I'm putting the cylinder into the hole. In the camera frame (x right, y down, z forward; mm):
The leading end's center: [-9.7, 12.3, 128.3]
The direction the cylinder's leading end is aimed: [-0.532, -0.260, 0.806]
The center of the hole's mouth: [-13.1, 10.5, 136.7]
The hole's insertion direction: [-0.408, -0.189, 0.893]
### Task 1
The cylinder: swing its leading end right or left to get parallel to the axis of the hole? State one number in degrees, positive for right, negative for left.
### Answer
8.2
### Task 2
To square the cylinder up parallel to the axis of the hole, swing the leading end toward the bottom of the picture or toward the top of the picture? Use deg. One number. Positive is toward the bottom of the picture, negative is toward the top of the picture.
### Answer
5.0
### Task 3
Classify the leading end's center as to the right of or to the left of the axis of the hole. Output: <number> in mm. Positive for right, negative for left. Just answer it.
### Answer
-0.4
